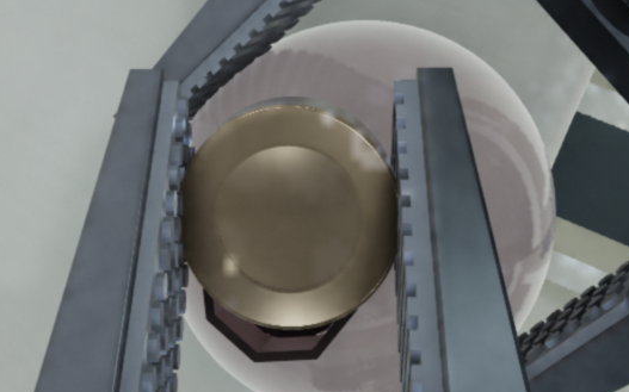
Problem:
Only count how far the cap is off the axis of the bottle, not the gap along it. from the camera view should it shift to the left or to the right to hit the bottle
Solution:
to the left
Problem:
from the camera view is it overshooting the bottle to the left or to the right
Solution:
to the right
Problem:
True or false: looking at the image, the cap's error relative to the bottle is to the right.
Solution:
True
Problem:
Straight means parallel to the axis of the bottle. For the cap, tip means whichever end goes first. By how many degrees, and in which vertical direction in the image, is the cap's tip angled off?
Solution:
2° up
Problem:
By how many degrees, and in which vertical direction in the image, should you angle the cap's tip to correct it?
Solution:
2° down
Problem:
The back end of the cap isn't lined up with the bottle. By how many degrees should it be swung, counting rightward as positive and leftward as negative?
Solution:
-9°
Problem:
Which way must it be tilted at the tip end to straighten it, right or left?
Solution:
right
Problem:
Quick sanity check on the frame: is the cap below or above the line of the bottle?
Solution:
Above
